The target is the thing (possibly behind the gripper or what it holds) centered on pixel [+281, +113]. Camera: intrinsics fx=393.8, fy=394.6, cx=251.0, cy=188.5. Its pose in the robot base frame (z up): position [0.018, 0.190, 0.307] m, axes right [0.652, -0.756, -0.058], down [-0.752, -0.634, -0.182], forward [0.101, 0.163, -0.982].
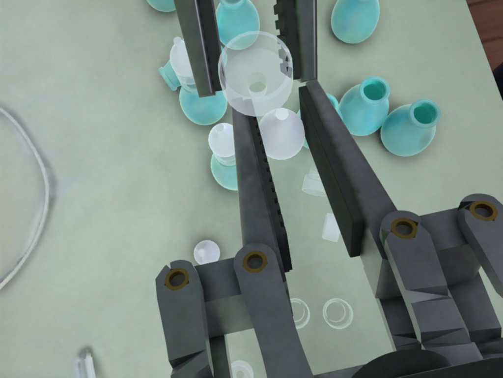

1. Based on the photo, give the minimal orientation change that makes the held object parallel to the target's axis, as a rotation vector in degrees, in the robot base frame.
[-2, 3, 0]
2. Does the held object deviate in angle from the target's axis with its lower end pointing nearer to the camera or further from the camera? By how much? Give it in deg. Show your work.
If it were straight, the held object would be seen about 25° from end-on
It's seen about 21° from end-on
Its rear end leans 25 - 21 = 4° nearer to the camera, so its lower end points further from the camera
Answer: Further, 4 degrees
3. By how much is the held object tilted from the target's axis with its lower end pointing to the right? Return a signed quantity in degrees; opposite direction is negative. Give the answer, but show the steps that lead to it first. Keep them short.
Lower end at (257, 90)
10 mm back along its center line: (256, 76)
If it were straight, that would be at (256, 74)
The difference has a component of 0.0 px to the right
At about 3.67 px/mm, that's 0.0 / 3.67 = 0.0 mm
Its rear end leans asin(0.0 / 10) = 0° that way
Answer: 0
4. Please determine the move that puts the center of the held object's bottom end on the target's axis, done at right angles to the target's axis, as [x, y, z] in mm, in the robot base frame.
[5.3, -5.3, 0.0]
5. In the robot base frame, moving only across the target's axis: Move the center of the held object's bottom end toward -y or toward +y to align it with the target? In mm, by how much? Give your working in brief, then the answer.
Move to the right ≈ 7.5 mm, along [0.66, -0.75, 0.00]
Move further from the camera ≈ 0.4 mm, along [0.75, 0.66, 0.00]
y: 7.5 × -0.75 + 0.4 × 0.66 = -5.4 mm
Answer: -y, 5.4 mm
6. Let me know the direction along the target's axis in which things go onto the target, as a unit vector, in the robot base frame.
[0.00, 0.00, -1.00]
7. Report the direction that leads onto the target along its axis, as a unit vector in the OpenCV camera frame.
[0.06, 0.18, 0.98]
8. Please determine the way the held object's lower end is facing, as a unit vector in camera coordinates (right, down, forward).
[0.06, 0.12, 0.99]
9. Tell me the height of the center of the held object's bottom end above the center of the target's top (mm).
20.9 mm
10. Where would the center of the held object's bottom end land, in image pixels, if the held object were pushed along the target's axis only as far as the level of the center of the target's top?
(260, 115)
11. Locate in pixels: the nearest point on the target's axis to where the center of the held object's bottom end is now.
(283, 87)
